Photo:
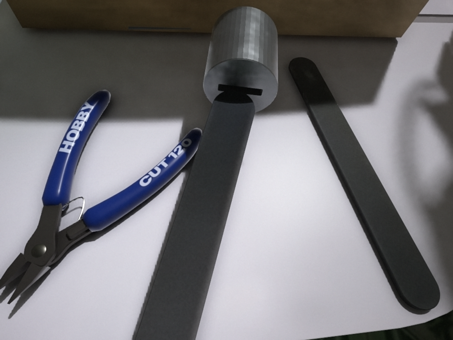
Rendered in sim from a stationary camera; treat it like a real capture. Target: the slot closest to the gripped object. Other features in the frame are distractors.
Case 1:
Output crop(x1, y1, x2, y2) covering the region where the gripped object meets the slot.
crop(170, 70, 340, 240)
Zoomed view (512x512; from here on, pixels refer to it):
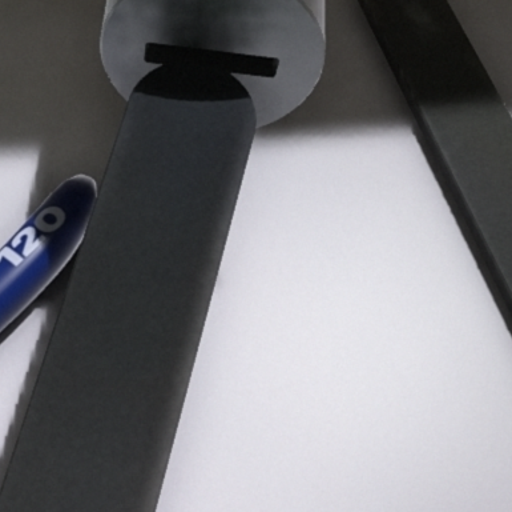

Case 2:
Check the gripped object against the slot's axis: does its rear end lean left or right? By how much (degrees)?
10° left

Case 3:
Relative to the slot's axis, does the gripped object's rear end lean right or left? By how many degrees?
10° left

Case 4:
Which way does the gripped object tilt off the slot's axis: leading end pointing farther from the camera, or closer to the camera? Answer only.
closer

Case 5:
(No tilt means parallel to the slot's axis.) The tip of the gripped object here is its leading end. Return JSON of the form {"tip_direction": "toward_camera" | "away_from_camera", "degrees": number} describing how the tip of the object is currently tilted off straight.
{"tip_direction": "toward_camera", "degrees": 9}

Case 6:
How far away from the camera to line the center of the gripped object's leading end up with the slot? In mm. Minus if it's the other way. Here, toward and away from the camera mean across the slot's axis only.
-0.5
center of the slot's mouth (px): [211, 60]
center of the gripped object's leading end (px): [206, 67]
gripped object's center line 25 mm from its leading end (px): [169, 192]
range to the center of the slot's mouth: 15.4 cm
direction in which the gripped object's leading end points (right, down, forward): [0.26, -0.90, 0.34]
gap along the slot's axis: 1.3 mm
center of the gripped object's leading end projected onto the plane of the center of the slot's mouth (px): [206, 62]
